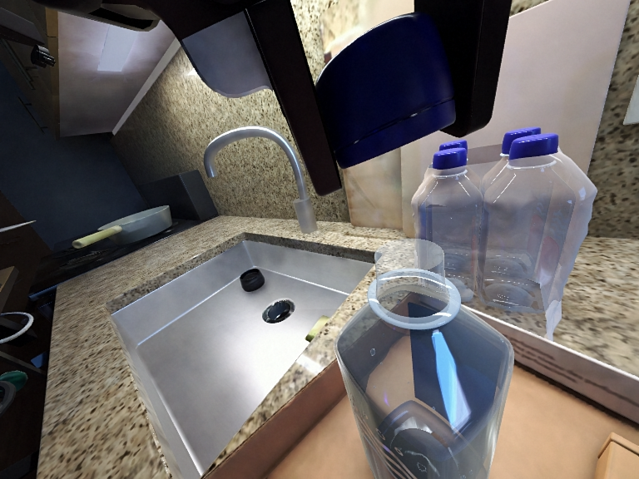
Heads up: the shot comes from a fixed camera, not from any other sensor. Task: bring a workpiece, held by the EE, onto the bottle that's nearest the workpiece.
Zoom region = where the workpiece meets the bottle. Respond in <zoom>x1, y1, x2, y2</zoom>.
<zoom>200, 0, 560, 360</zoom>
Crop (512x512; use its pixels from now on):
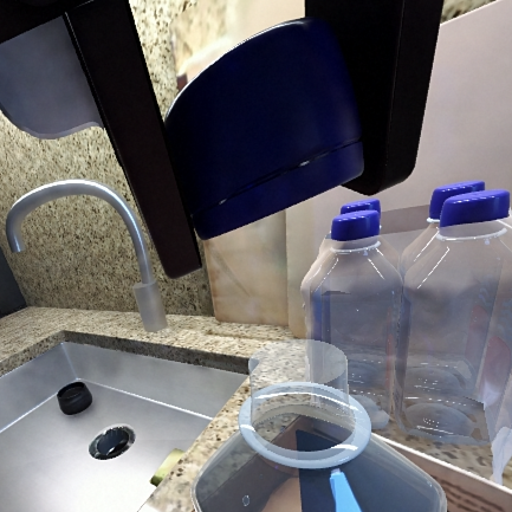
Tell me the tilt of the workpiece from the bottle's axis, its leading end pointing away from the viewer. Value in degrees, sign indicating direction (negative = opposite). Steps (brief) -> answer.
If it were straight, the workpiece would be seen about 84° from end-on
It's seen about 88° from end-on
Its rear end leans 88 - 84 = 4° away from the viewer, so its leading end points toward the viewer
Answer: -4
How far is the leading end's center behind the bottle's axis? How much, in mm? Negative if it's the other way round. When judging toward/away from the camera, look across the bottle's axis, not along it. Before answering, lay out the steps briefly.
Leading end at (274, 210), bottle at (295, 360)
Gap along the axis ≈ 36.3 mm
Pushed straight on, it lands at (287, 369)
Its miss has a component of 9.1 px toward the viewer
Scale that way ≈ 2.17 px/mm
Offset = 9.1 / 2.17 = 4.2 mm
Answer: -4.2
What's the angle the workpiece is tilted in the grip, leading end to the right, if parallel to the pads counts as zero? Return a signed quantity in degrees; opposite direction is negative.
0
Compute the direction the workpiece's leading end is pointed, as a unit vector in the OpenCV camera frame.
[0.38, 0.88, 0.28]
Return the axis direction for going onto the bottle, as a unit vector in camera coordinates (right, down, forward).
[0.23, 0.88, 0.41]
